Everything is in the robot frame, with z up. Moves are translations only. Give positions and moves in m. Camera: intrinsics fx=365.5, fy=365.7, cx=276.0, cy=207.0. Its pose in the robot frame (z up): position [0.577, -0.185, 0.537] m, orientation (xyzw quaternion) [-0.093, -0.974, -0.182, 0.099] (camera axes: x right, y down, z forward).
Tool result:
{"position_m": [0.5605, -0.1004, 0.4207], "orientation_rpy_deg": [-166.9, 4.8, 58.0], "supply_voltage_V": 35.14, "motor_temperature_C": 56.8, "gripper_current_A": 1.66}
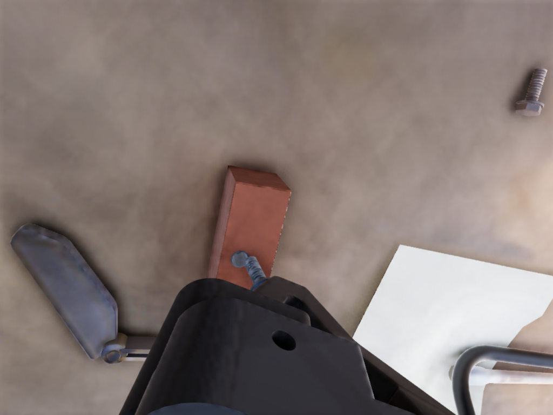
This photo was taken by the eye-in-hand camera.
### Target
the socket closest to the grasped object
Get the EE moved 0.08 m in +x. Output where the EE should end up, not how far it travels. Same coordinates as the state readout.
[0.6405, -0.1004, 0.4207]
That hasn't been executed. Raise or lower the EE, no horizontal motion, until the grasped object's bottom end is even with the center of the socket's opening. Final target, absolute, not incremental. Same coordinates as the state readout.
[0.5605, -0.1004, 0.4186]
